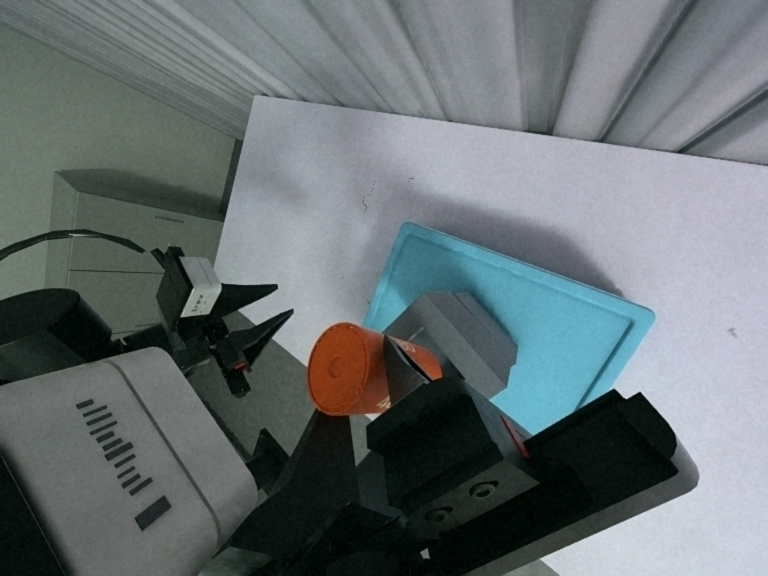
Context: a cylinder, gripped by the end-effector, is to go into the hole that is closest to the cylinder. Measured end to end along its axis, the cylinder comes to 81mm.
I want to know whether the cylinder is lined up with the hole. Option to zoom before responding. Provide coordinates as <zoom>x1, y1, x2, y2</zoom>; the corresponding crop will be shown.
<zoom>270, 250, 550, 530</zoom>
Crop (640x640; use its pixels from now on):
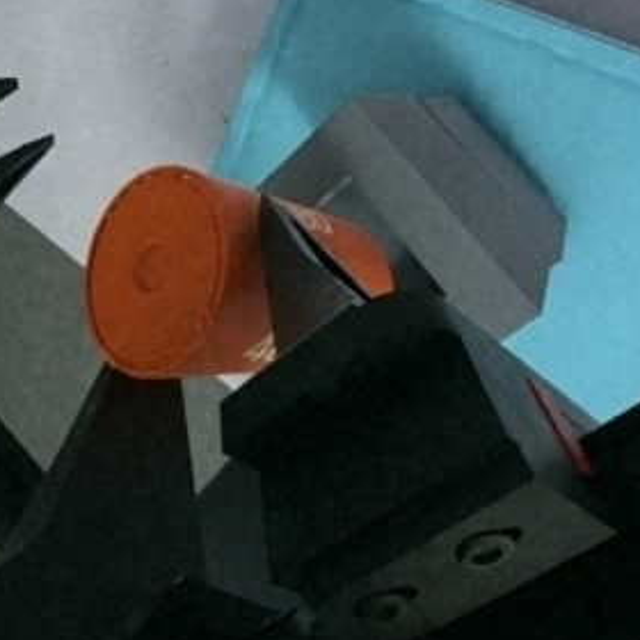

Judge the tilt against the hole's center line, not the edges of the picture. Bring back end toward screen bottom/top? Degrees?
Toward screen bottom, 20°

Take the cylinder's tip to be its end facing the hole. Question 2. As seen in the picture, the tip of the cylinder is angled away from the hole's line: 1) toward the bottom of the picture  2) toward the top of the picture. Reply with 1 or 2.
1
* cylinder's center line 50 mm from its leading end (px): (233, 276)
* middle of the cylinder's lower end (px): (327, 290)

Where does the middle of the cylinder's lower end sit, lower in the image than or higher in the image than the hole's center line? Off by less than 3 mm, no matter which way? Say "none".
none

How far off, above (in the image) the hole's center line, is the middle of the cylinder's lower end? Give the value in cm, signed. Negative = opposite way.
0.0
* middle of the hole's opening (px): (345, 274)
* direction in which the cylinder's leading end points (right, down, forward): [0.59, 0.33, 0.74]
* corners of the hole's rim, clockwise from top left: (258, 255), (348, 174), (448, 295), (342, 372)
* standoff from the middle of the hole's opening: 1.7 cm
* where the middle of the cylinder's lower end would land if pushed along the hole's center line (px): (346, 275)
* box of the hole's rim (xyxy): [258, 174, 448, 372]
